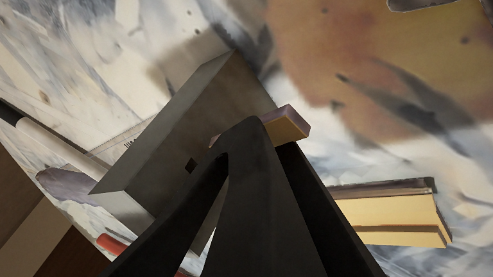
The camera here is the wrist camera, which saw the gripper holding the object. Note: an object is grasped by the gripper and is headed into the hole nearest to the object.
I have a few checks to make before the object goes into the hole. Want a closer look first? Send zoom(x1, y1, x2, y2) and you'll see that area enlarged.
zoom(140, 80, 310, 250)
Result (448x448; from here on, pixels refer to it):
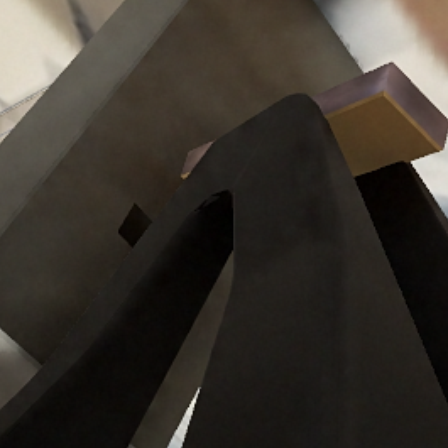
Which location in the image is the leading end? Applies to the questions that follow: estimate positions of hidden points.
(206, 188)
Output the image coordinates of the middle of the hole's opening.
(153, 246)
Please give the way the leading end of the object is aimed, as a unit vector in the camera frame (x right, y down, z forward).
[-0.70, 0.26, 0.66]
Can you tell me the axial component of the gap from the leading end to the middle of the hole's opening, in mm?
3.9
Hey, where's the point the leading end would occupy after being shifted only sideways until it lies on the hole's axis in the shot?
(173, 243)
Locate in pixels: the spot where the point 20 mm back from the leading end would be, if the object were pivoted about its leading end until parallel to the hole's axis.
(324, 165)
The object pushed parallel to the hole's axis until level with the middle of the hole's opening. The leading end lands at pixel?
(186, 192)
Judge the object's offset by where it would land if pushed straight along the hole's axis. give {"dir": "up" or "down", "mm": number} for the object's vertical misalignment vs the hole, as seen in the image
{"dir": "up", "mm": 6.0}
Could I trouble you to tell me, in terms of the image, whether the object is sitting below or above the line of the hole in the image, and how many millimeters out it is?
Above, 6.0 mm
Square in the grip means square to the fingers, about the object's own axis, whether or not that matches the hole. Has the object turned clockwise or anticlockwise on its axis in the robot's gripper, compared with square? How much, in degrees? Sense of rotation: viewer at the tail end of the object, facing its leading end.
0 degrees
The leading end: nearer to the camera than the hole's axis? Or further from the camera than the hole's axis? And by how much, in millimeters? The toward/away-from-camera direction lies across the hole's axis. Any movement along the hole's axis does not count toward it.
6.9 mm further
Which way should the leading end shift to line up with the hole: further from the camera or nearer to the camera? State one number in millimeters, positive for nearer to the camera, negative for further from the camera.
+6.9
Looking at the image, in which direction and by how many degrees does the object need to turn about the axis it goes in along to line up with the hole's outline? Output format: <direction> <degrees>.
clockwise 8
